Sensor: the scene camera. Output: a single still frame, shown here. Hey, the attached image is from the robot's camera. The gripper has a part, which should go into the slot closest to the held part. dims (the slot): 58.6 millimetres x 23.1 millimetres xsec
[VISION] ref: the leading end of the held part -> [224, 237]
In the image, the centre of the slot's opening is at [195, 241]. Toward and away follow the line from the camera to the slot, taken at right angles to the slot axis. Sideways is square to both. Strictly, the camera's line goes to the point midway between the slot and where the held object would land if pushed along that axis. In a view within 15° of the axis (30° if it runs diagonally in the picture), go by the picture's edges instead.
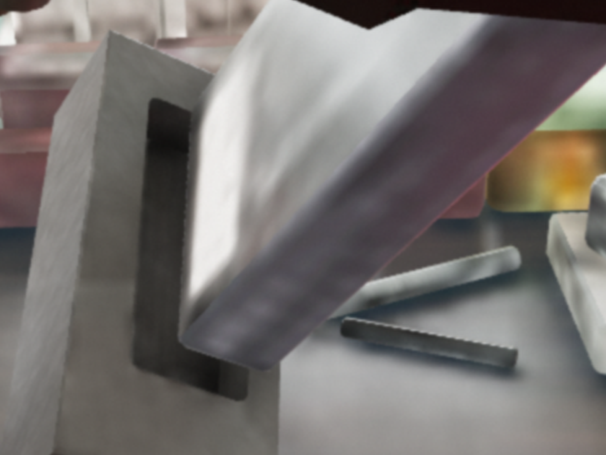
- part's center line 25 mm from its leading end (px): [297, 153]
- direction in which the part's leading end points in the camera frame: [-0.43, 0.46, 0.78]
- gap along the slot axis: 0.2 cm
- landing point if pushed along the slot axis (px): [218, 243]
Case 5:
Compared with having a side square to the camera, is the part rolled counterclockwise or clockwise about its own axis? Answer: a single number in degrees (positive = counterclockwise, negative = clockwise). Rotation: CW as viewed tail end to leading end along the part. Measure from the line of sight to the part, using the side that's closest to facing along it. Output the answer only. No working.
+29
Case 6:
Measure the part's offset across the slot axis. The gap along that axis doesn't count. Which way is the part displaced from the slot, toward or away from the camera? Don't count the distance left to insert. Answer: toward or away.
away
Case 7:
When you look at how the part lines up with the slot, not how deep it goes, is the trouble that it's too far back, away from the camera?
Yes
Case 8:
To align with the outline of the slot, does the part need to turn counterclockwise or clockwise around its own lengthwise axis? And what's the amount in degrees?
0 degrees
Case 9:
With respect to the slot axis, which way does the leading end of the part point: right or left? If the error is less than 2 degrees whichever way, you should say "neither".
neither
